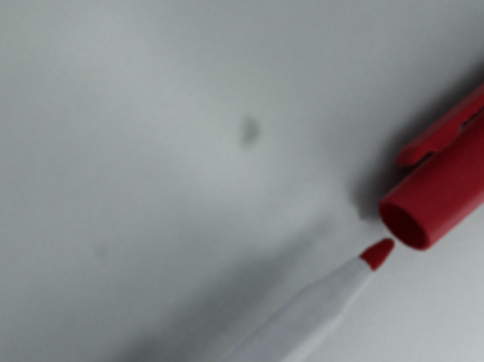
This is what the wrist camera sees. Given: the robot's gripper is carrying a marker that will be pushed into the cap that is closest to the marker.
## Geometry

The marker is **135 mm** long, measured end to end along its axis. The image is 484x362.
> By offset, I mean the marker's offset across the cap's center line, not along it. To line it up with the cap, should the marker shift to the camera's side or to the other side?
the other side
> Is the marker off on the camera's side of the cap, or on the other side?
the camera's side
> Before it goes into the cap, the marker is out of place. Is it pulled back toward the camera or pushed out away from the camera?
Pulled back
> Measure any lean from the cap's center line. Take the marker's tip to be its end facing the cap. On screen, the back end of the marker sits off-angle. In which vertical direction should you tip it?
Up
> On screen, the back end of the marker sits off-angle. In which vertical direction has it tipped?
Down
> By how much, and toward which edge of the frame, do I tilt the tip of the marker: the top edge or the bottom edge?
2° toward the bottom edge
